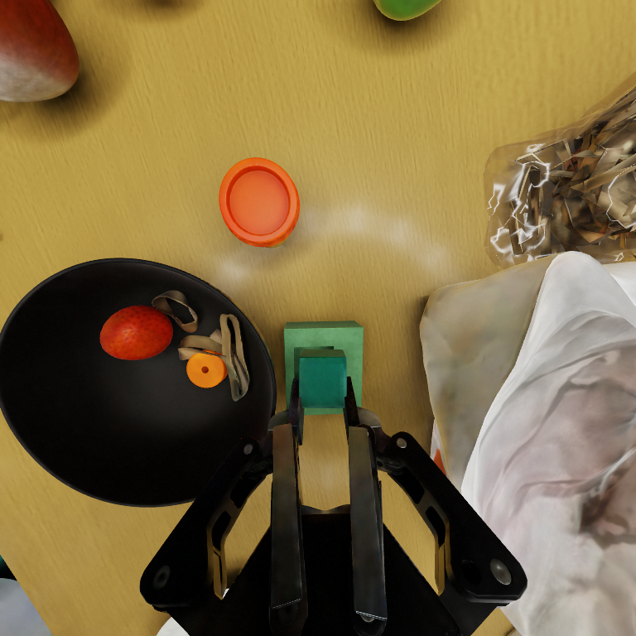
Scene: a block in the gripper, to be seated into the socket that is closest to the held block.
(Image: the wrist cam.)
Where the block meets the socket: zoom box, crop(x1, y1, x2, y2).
crop(260, 320, 360, 420)
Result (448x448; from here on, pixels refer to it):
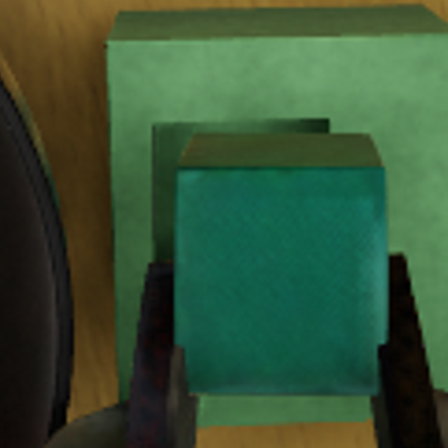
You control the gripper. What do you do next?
Tilt the block's tail end 6 deg right and 6 deg to the far side, pivoting on its leading end. Move the block 7 mm left and 3 mm to the far side. Then push it straight in.
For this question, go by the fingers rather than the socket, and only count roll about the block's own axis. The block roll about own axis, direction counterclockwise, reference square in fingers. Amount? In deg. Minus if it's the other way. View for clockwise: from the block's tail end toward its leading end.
-3
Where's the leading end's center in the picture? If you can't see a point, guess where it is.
x=282, y=231
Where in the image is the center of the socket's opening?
x=242, y=215
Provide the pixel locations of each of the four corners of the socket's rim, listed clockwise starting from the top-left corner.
x=149, y=122, x=331, y=117, x=331, y=303, x=154, y=310
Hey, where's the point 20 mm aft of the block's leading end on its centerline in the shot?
x=278, y=273
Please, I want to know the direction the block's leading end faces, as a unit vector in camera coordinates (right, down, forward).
[0.05, -0.07, 1.00]
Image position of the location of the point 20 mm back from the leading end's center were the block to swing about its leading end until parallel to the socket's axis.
x=293, y=285
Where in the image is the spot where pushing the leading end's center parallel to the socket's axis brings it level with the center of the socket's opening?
x=274, y=195
